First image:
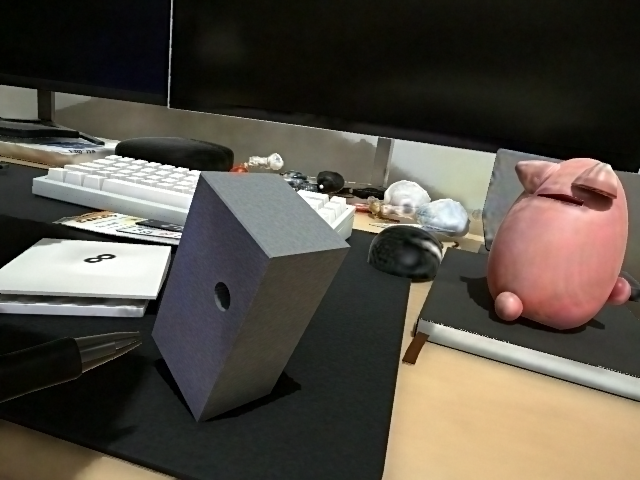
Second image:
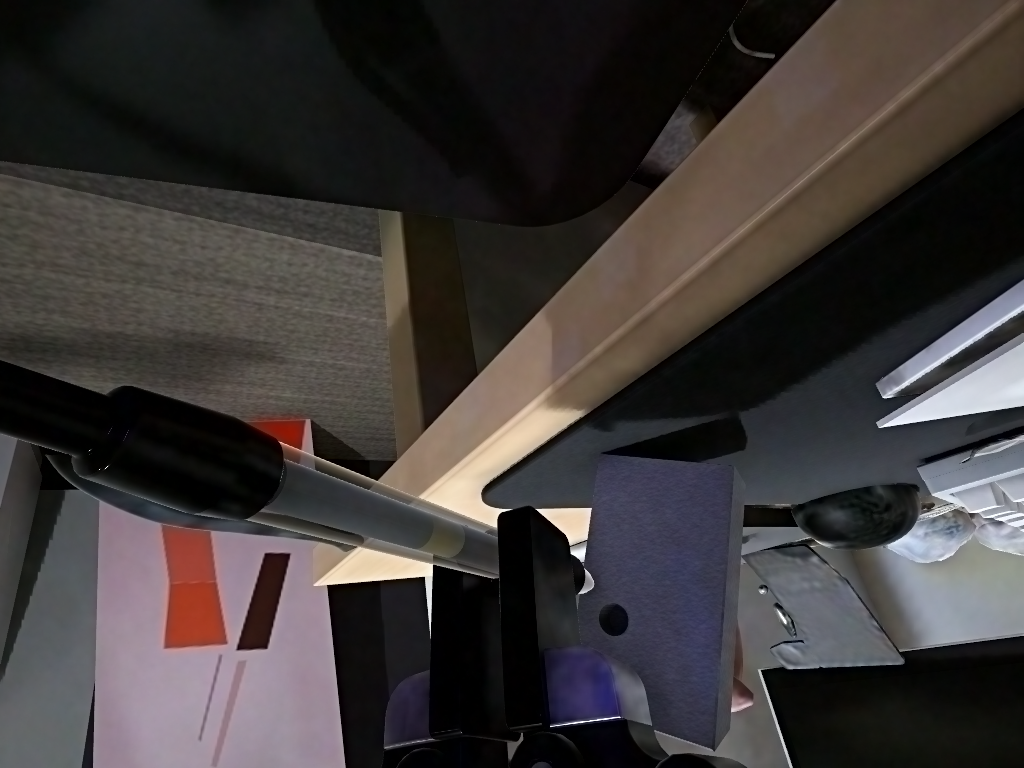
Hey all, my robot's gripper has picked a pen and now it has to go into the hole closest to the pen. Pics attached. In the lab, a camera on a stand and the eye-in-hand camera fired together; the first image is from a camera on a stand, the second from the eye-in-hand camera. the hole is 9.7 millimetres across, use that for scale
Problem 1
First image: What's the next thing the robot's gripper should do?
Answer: Tilt the pen's rear end 3° up in the image and 3° closer to the camera, pivoting on its leading end. Shift the pen 7.0 mm up in the image and 7.3 mm closer to the camera. Then push it straight in.
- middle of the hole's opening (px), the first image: [222, 296]
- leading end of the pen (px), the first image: [139, 337]
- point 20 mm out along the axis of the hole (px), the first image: [162, 308]
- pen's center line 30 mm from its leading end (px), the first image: [18, 372]
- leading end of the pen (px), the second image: [588, 583]
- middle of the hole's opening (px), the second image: [613, 619]
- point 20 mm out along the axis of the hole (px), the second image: [592, 621]
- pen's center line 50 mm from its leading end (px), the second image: [508, 558]
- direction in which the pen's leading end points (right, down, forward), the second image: [0.45, 0.40, 0.80]
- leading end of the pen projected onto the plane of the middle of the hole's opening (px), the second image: [614, 585]
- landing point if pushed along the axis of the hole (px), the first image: [214, 320]
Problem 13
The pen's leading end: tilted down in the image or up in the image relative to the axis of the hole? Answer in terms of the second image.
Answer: down
